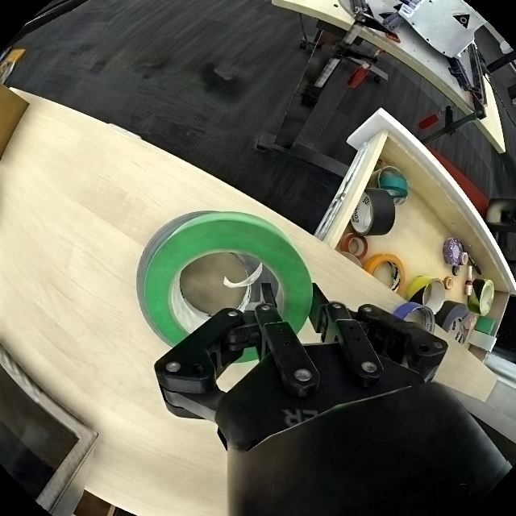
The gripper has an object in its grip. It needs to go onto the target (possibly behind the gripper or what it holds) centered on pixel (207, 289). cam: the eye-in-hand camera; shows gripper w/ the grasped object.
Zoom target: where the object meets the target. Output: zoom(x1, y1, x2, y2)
zoom(60, 140, 370, 450)
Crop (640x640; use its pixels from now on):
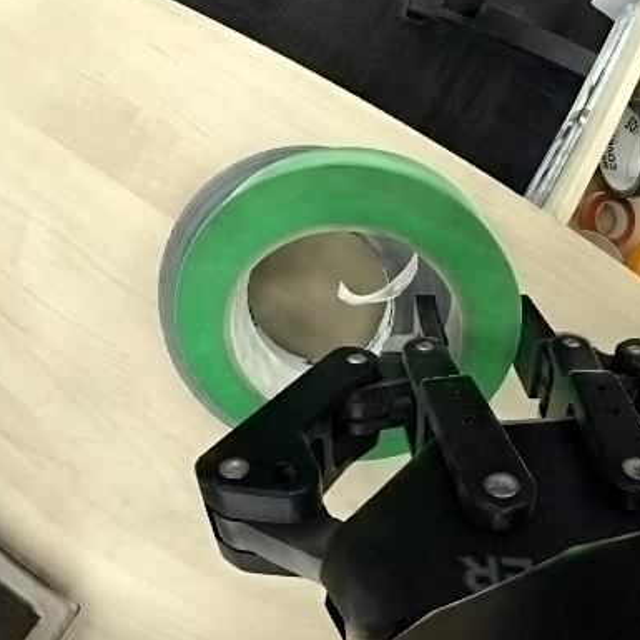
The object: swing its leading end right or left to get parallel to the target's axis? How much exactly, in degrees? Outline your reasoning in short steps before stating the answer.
Leading end at (346, 304)
20 mm back along its center line: (341, 333)
If it were straight, that would be at (344, 315)
The difference has a component of 2.8 px left
At about 3.02 px/mm, that's 2.8 / 3.02 = 0.9 mm
Its back end leans asin(0.9 / 20) = 3° that way, so its leading end points right
Final answer: Left, 3 degrees
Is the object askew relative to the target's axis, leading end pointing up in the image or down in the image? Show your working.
Leading end at (346, 304)
20 mm back along its center line: (341, 333)
If it were straight, that would be at (344, 315)
The difference has a component of 19.2 px down in the image
At about 2.95 px/mm, that's 19.2 / 2.95 = 6.5 mm
Its back end leans asin(6.5 / 20) = 19° that way, so its leading end points up in the image
Final answer: Up
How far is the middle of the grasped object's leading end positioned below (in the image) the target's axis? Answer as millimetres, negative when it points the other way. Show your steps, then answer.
Leading end at (346, 304), target at (305, 308)
Gap along the axis ≈ 26.1 mm
Pushed straight on, it lands at (348, 293)
Its miss has a component of 14.9 px up in the image
Scale that way ≈ 2.32 px/mm
Offset = 14.9 / 2.32 = 6.4 mm
Final answer: -6.4
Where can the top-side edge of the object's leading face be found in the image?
(340, 143)
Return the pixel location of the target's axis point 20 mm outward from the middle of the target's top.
(299, 318)
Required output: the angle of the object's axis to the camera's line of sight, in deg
30 degrees
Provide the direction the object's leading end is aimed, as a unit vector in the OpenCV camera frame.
[-0.04, -0.37, 0.93]
